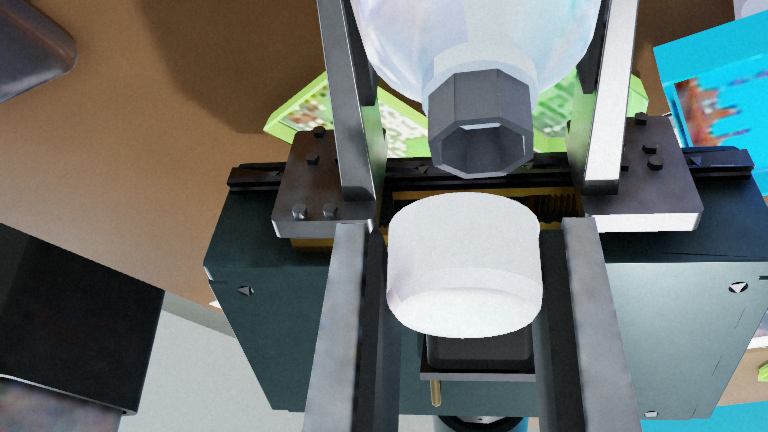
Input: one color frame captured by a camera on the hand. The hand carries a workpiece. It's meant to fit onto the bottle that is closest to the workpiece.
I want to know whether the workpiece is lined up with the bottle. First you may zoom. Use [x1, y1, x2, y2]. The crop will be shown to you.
[380, 60, 700, 380]
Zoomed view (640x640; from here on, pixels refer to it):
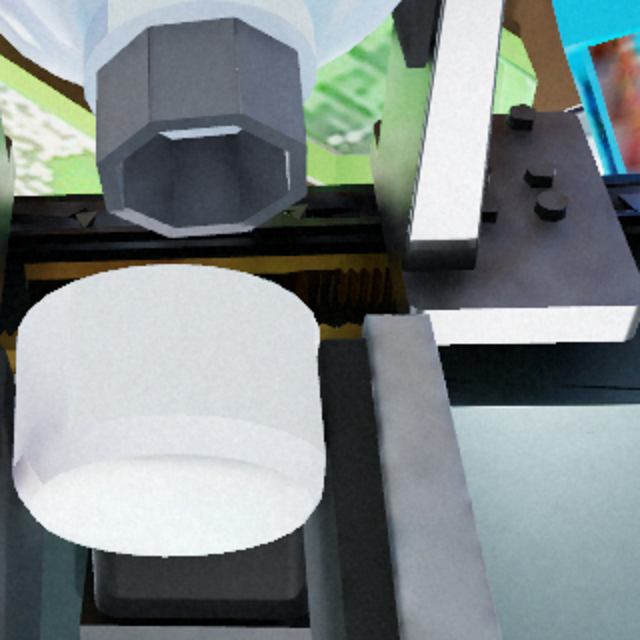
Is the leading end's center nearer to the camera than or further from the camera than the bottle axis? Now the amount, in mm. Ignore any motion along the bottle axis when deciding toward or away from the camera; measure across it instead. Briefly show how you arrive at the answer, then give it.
Leading end at (165, 343), bottle at (202, 179)
Gap along the axis ≈ 14.3 mm
Pushed straight on, it lands at (162, 184)
Its miss has a component of 2.7 px further from the camera
Scale that way ≈ 7.36 px/mm
Offset = 2.7 / 7.36 = 0.4 mm
Answer: further, 0.4 mm
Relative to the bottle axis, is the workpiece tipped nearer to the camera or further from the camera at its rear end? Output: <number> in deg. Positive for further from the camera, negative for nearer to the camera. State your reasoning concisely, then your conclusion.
If it were straight, the workpiece would be seen about 62° from end-on
It's seen about 61° from end-on
Its rear end leans 62 - 61 = 1° nearer to the camera, so its leading end points further from the camera
Answer: -1
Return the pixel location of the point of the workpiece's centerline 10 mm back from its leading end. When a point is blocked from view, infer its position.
(169, 469)
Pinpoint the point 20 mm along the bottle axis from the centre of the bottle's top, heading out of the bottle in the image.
(211, 411)
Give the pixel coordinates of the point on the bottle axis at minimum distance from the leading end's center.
(208, 340)
